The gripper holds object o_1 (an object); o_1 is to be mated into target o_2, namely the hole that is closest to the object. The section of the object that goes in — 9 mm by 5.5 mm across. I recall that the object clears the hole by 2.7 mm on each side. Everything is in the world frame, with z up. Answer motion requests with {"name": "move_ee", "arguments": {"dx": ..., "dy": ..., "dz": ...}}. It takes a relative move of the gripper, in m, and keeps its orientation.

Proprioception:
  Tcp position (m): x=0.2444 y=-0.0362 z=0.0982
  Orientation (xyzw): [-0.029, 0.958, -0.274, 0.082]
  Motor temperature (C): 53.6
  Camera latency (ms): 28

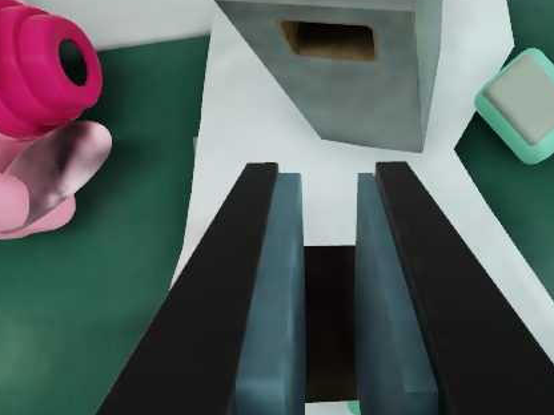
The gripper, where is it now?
x=0.2444 y=-0.0362 z=0.0982
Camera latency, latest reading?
28 ms
